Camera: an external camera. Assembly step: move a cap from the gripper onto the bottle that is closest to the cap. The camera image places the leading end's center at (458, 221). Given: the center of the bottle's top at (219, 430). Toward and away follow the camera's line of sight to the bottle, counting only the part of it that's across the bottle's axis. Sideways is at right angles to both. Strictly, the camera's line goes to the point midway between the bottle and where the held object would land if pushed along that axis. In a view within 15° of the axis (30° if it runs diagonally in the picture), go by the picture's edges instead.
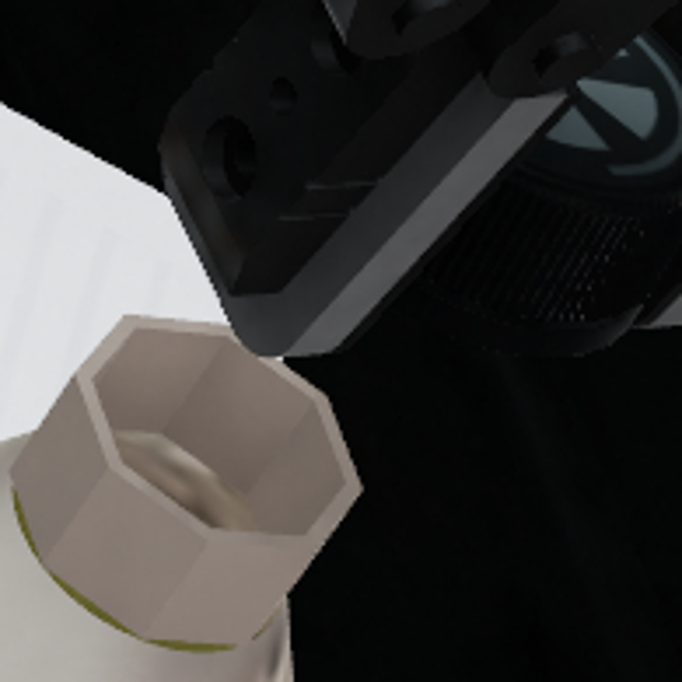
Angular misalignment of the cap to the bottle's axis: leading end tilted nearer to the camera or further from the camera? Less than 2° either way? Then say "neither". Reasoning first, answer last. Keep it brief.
If it were straight, the cap would be seen about 54° from end-on
It's seen about 58° from end-on
Its upper end leans 58 - 54 = 4° further from the camera, so its leading end points nearer to the camera
Final answer: Nearer
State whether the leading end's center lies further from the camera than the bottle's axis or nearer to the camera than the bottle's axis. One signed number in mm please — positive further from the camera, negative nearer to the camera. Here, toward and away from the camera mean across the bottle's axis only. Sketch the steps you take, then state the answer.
Leading end at (458, 221), bottle at (219, 430)
Gap along the axis ≈ 26.3 mm
Pushed straight on, it lands at (308, 435)
Its miss has a component of 46.0 px further from the camera
Scale that way ≈ 7.67 px/mm
Offset = 46.0 / 7.67 = 6.0 mm
Final answer: +6.0
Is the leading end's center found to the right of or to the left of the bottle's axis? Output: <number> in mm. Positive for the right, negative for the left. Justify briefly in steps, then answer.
Leading end at (458, 221), bottle at (219, 430)
Gap along the axis ≈ 26.3 mm
Pushed straight on, it lands at (308, 435)
Its miss has a component of 75.5 px to the right
Scale that way ≈ 12.36 px/mm
Offset = 75.5 / 12.36 = 6.1 mm
Final answer: +6.1
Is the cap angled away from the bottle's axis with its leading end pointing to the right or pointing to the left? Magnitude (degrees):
Right, 4°
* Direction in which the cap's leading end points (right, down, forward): [-0.37, 0.71, 0.60]
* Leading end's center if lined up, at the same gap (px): (368, 214)
